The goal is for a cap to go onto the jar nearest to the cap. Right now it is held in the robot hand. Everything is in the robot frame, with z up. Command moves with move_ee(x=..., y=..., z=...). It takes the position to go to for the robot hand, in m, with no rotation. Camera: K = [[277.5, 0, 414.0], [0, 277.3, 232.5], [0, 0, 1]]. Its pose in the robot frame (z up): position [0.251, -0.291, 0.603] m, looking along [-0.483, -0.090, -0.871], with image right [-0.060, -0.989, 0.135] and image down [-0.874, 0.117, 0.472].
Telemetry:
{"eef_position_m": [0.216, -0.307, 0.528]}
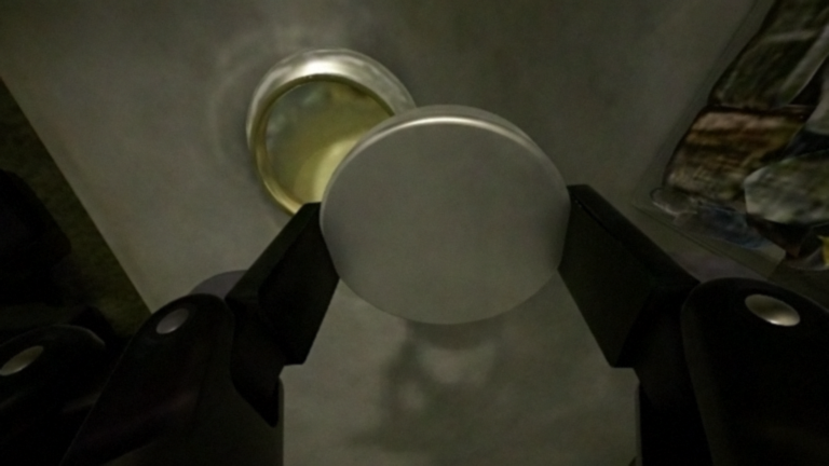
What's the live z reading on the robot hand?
0.528 m
